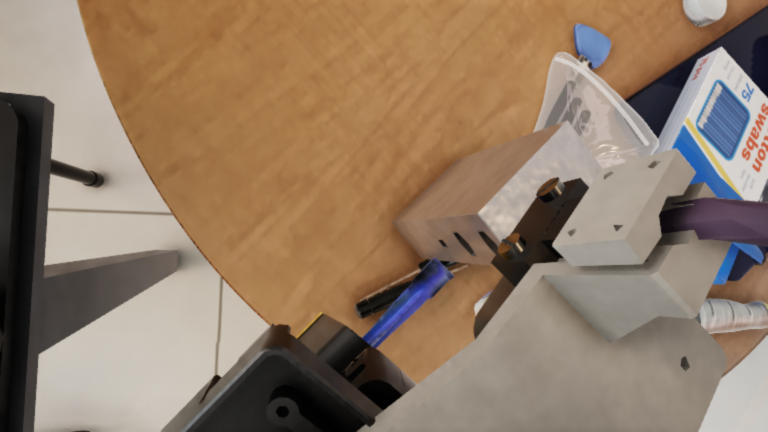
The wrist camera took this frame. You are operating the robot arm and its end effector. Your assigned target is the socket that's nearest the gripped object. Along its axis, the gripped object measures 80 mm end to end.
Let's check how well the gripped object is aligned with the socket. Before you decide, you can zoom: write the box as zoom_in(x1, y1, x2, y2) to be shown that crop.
zoom_in(340, 200, 480, 340)
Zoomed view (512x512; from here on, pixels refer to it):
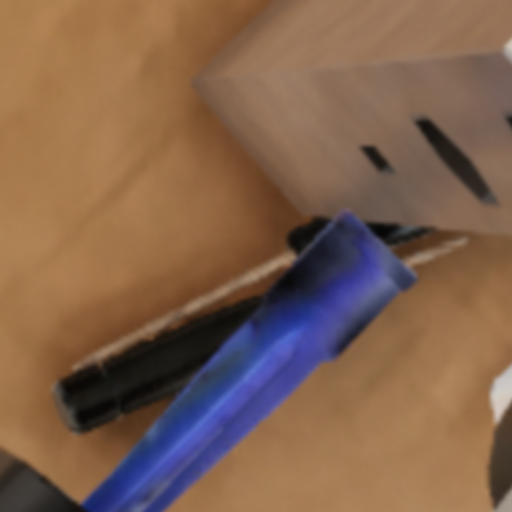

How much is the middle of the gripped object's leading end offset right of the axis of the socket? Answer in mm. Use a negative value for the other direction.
0.3

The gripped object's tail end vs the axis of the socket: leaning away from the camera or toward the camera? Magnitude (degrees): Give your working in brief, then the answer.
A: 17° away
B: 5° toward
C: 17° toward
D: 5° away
If it were straight, the gripped object would be seen about 73° from end-on
It's seen about 90° from end-on
Its tail end leans 90 - 73 = 17° away from the camera, so its leading end points toward the camera
=> A

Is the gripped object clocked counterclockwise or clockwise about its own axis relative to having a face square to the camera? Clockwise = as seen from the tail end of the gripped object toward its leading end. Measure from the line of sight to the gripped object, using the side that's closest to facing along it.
Clockwise
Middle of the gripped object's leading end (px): (382,242)
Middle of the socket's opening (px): (456,161)
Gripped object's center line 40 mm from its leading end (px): (135,496)
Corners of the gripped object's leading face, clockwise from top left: (345,206), (413,272), (420,279), (350,212)
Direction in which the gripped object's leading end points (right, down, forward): [0.70, -0.72, -0.02]
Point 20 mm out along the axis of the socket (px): (341,281)
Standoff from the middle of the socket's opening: 13.9 mm
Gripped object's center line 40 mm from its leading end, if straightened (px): (133,504)
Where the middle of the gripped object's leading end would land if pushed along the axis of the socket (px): (462,158)
